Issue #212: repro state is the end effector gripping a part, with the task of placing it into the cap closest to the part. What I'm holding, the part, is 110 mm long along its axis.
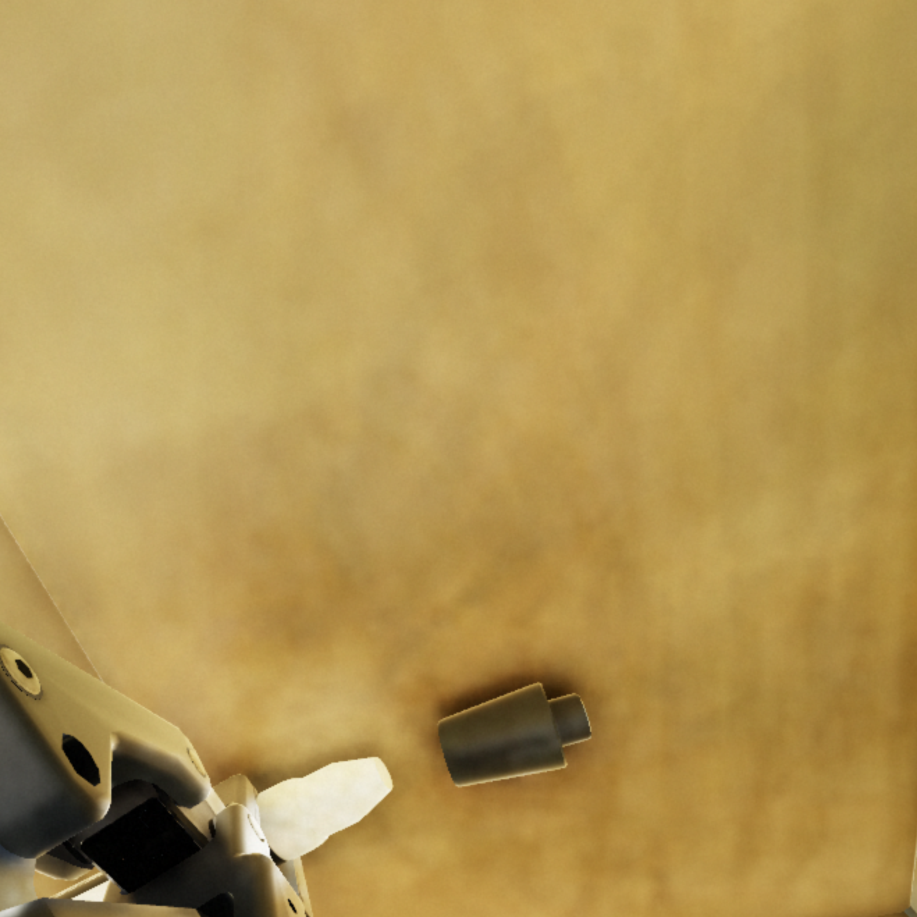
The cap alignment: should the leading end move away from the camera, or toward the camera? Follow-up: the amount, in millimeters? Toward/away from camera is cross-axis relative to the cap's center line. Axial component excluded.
Hard to tell from this view: probably between 1.0 mm toward and 10.0 mm away. I'd look again from closer, or from another side.
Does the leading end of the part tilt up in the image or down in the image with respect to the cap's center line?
Up
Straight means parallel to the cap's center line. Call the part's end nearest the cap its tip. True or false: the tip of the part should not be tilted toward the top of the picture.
True
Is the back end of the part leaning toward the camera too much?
No
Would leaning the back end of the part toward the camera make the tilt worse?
No
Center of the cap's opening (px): (449,753)
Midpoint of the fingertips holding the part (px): (234,836)
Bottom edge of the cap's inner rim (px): (458,785)
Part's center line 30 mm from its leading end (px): (272,828)
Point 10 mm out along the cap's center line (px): (406,765)
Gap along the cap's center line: 15.0 mm
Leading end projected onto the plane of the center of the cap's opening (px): (448,755)
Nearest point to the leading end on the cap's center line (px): (385,771)
